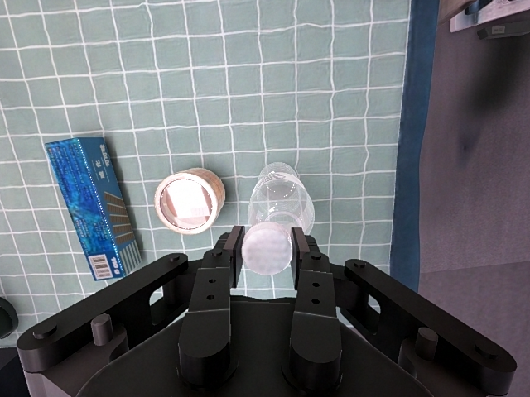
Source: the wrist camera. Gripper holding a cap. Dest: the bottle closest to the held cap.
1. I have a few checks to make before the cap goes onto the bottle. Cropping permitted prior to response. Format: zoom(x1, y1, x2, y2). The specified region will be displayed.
zoom(220, 190, 340, 310)
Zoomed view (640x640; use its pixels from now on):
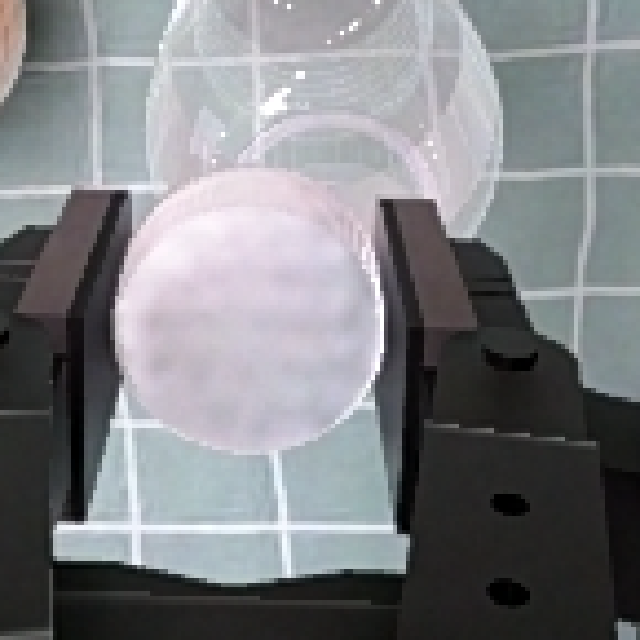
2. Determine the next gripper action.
Shift the cap 10 mm right and 3 mm farther from the camera. Then push it straight on.
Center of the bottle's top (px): (334, 256)
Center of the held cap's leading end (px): (250, 283)
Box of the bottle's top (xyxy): [233, 161, 435, 347]
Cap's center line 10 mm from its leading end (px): (248, 321)
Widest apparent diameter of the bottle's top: 202 px
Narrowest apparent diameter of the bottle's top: 185 px
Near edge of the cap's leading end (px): (246, 162)
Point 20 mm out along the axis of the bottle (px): (340, 327)
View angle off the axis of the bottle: 24°
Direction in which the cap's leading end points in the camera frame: [0.02, -0.26, 0.97]
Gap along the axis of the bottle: 14 mm
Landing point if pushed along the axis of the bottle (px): (252, 235)
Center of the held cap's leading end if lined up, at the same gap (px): (338, 305)
